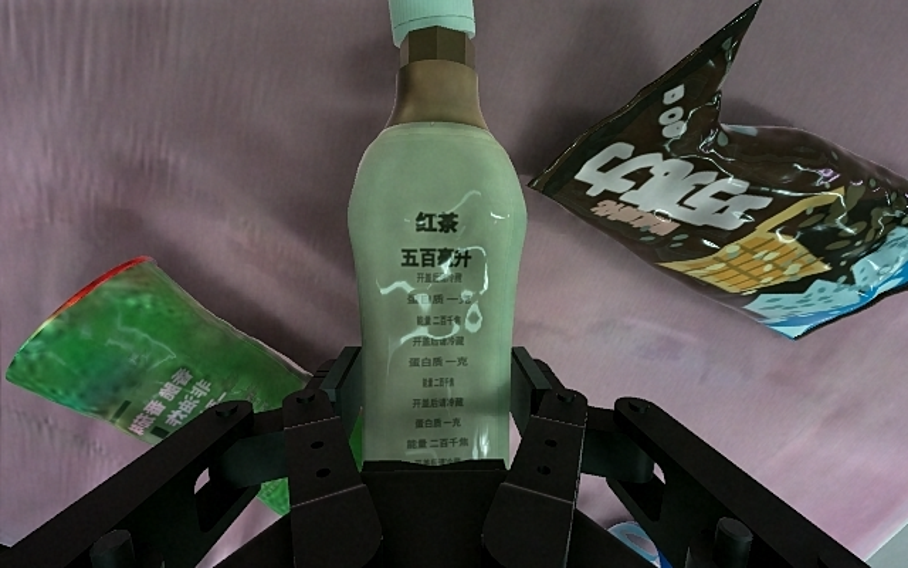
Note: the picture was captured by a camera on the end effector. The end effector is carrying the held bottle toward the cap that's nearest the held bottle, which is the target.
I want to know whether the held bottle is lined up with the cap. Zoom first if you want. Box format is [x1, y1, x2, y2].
[270, 0, 620, 350]
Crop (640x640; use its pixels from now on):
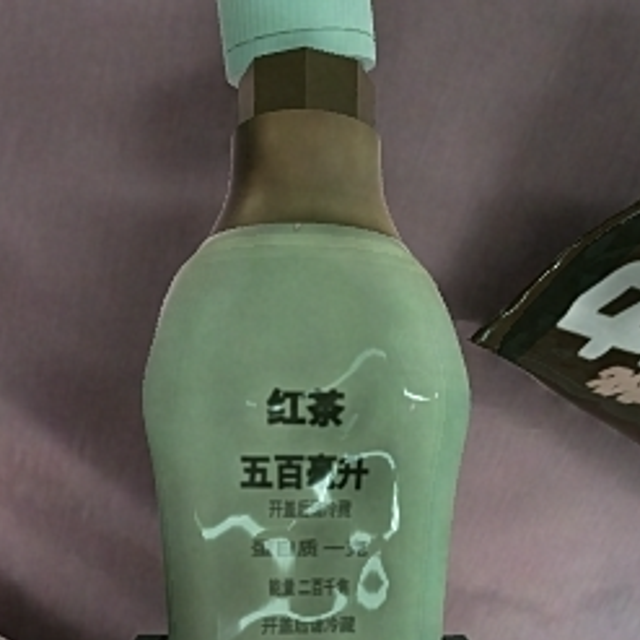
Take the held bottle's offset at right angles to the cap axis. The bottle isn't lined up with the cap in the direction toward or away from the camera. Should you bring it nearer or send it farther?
Farther
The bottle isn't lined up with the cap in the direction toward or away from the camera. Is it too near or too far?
Too near
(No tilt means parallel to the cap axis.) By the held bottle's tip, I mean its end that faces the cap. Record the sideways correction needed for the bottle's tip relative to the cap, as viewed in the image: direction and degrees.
Left, 7°
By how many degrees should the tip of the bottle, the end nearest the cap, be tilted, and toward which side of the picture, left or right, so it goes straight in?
7° to the left
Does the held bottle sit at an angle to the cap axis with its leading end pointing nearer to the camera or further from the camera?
Further
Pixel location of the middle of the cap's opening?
(301, 74)
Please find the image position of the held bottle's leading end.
(306, 83)
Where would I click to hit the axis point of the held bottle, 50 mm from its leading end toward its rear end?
(305, 354)
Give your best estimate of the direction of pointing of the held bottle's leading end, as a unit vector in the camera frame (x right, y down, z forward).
[0.01, -0.99, -0.11]
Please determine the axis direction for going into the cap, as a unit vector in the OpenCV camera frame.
[-0.11, -0.92, -0.37]
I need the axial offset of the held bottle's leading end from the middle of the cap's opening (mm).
5 mm
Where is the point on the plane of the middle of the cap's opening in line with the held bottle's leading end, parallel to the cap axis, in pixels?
(303, 54)
